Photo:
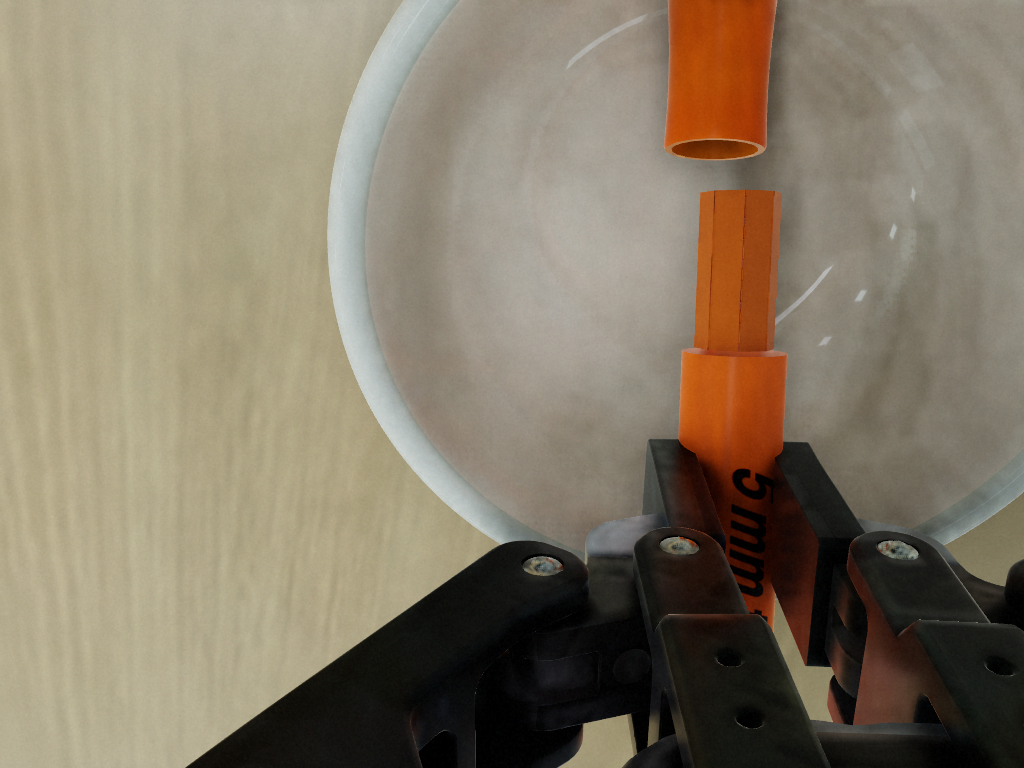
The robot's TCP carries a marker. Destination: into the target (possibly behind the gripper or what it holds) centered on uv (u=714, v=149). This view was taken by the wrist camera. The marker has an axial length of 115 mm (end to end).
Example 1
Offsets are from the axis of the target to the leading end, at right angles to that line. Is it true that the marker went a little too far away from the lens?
No

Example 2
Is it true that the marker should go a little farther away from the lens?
Yes

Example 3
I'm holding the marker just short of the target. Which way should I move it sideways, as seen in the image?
Left.

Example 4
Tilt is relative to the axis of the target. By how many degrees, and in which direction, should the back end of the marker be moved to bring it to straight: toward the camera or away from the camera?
6°, toward the camera
